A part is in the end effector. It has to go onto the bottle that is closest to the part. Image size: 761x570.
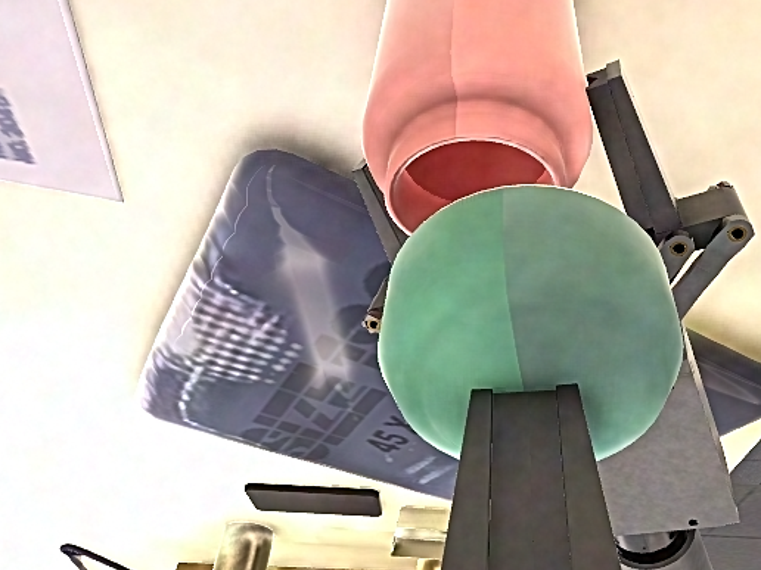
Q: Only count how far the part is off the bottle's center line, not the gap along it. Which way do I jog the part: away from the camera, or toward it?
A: away
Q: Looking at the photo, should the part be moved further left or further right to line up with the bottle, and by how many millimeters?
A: Further left, 14 mm
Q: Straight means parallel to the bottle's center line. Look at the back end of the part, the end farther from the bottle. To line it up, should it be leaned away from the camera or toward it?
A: Away
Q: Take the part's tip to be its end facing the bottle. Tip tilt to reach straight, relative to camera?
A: 14.8° toward the camera.
